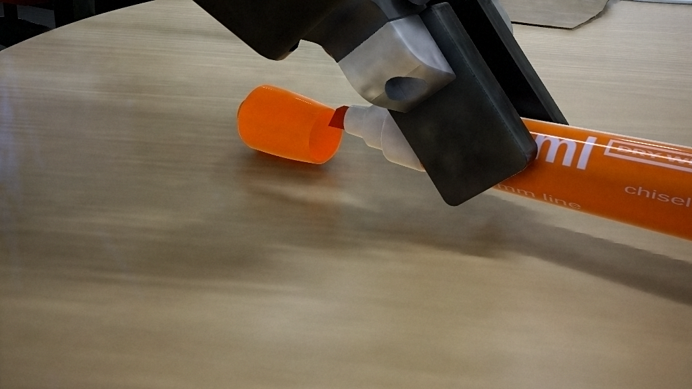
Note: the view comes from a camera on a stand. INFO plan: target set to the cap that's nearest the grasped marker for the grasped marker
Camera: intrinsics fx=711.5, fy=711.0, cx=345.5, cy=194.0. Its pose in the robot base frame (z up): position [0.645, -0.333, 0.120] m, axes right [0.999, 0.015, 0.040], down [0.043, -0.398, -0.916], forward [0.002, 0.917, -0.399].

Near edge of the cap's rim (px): (310, 132)
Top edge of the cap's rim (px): (332, 112)
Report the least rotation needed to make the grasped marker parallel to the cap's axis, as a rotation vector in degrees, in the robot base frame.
[1, 1, -5]
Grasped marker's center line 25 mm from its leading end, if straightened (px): (413, 141)
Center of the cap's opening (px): (325, 136)
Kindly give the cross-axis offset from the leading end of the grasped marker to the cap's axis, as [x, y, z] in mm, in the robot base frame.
[-0.1, -0.1, -5.2]
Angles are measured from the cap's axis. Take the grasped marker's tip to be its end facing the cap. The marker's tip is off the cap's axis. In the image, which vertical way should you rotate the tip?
Up
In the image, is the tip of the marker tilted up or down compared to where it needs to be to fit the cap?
down
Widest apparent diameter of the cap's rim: 50 px
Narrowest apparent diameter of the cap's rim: 30 px
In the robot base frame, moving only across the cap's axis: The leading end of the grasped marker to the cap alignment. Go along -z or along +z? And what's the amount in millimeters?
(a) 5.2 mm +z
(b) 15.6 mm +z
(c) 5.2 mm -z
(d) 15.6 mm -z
c
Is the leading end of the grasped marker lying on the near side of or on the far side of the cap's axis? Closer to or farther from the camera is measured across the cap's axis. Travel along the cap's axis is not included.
Near side
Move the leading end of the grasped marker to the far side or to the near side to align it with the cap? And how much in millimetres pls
1.9 mm to the far side
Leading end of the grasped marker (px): (331, 118)
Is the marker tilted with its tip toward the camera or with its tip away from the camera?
It's tilted 4° with its tip toward the camera.
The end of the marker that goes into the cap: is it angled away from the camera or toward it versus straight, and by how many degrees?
Toward the camera, 4°
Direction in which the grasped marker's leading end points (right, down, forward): [-0.83, -0.24, 0.50]
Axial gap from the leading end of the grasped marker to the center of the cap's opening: 1.9 mm
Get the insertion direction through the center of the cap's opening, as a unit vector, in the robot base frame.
[-0.79, 0.62, 0.00]
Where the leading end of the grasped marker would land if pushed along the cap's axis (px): (326, 116)
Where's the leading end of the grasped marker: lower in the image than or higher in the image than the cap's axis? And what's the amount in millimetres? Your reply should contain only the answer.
4.9 mm higher
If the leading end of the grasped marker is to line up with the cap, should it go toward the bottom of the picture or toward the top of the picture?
Down
